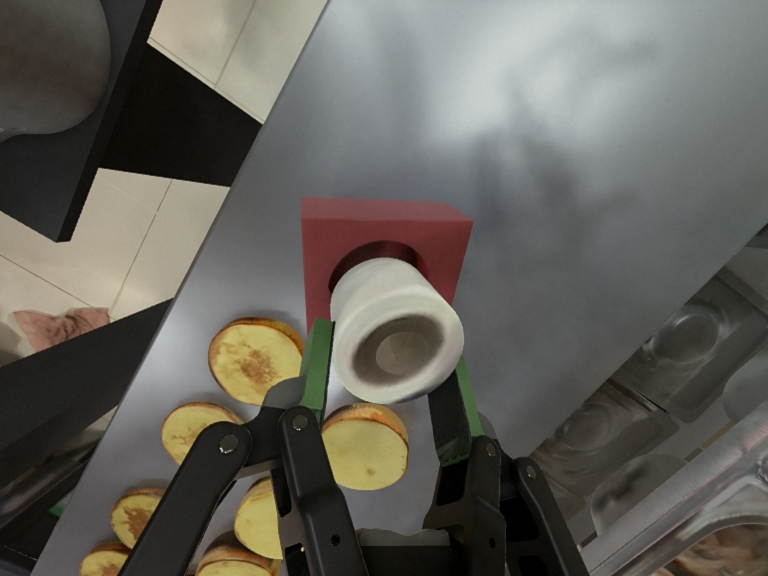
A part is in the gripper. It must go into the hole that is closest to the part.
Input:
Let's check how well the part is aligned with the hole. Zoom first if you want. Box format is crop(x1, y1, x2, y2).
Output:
crop(290, 200, 490, 400)
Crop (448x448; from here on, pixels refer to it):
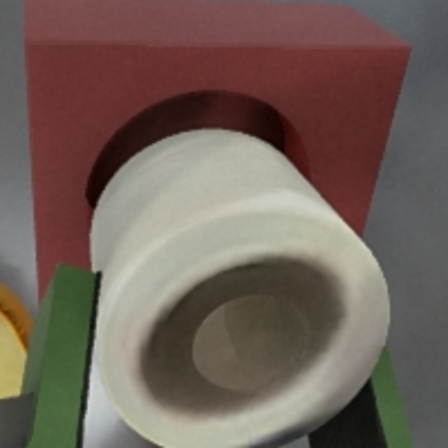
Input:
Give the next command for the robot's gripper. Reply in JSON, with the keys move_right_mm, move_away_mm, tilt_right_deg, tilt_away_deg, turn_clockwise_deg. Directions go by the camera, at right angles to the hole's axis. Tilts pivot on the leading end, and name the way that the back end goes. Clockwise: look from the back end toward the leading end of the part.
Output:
{"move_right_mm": 3.3, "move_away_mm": -5.0, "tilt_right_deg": 0, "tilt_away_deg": 9, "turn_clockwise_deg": 0}
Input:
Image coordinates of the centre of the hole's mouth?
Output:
(201, 198)
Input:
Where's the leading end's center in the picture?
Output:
(204, 236)
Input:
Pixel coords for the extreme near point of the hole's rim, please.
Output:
(160, 100)
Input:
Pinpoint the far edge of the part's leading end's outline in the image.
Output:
(241, 319)
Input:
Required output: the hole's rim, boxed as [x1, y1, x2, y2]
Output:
[84, 90, 310, 289]
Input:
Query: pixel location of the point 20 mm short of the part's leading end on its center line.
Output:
(220, 274)
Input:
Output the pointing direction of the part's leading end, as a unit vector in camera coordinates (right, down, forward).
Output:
[-0.19, -0.39, 0.90]
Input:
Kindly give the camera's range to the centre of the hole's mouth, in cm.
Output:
16.7 cm
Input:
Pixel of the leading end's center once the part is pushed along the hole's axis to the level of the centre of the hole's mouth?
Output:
(196, 217)
